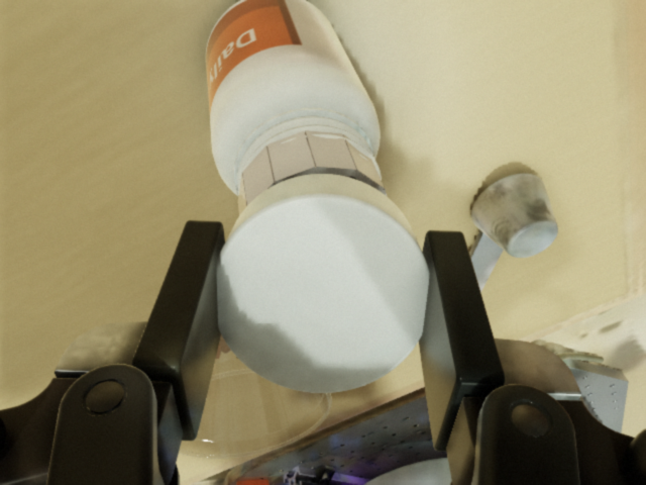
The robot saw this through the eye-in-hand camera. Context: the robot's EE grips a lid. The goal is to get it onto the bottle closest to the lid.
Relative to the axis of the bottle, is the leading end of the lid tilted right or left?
Right

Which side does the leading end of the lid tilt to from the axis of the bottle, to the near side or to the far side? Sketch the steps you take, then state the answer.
If it were straight, the lid would be seen about 49° from end-on
It's seen about 23° from end-on
Its tail end leans 49 - 23 = 26° to the near side, so its leading end points to the far side
So: Far side

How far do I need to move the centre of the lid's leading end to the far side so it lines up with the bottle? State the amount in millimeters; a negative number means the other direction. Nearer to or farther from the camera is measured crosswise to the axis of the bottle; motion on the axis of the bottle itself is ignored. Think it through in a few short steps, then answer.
Leading end at (322, 268), bottle at (318, 228)
Gap along the axis ≈ 15.0 mm
Pushed straight on, it lands at (310, 224)
Its miss has a component of 6.1 px to the near side
Scale that way ≈ 2.85 px/mm
Offset = 6.1 / 2.85 = 2.1 mm
So: 2.1
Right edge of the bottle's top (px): (392, 208)
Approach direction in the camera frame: [-0.19, -0.70, 0.69]
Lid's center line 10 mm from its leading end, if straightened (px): (331, 302)
